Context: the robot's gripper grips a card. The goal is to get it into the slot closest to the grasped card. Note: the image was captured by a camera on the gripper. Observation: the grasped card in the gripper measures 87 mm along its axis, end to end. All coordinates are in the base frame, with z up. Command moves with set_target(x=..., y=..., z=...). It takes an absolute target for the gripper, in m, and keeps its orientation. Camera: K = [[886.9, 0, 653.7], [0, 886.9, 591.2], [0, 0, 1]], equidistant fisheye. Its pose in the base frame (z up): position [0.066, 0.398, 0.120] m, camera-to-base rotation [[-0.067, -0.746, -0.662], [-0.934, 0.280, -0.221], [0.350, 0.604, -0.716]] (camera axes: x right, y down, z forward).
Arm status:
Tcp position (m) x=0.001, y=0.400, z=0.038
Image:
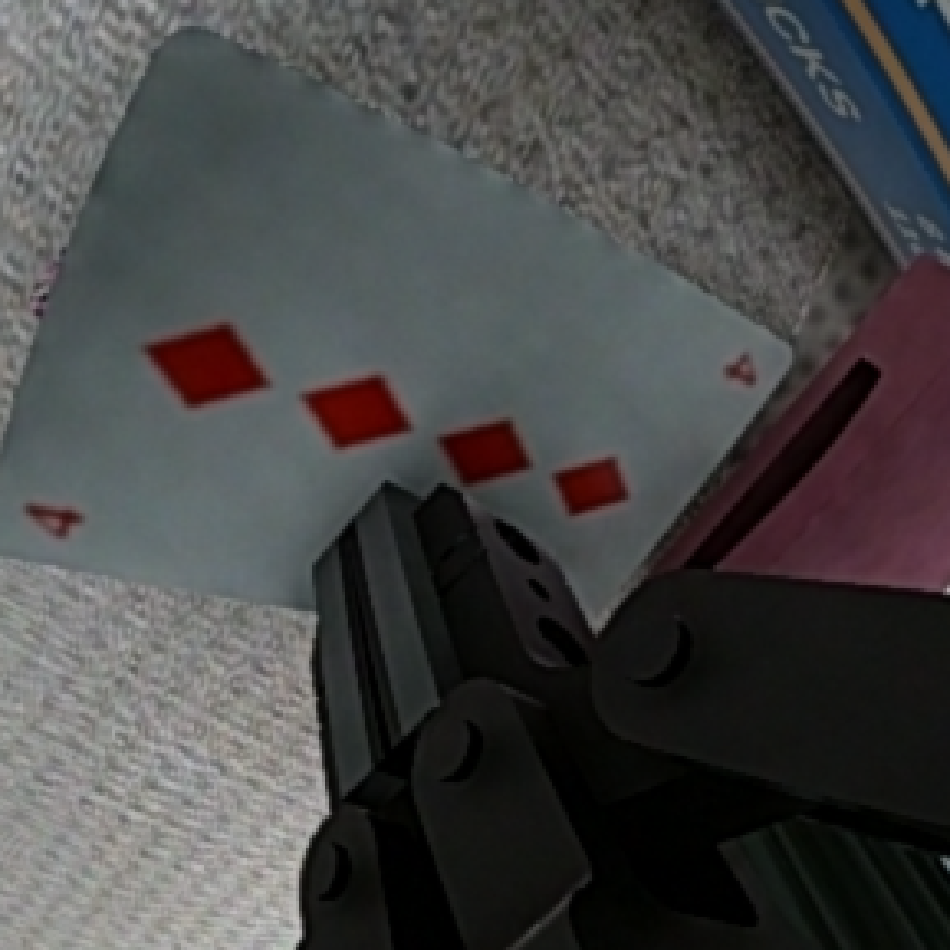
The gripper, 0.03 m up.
set_target(x=0.001, y=0.400, z=0.068)

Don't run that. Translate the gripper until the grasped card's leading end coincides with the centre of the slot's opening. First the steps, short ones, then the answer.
Now at x=0.001, y=0.400, z=0.038
Move by x=-0.002, y=-0.006, z=0.006
x: 0.001 - 0.002 = -0.001
y: 0.400 - 0.006 = 0.394
z: 0.038 + 0.006 = 0.044
So: set_target(x=-0.001, y=0.394, z=0.044)
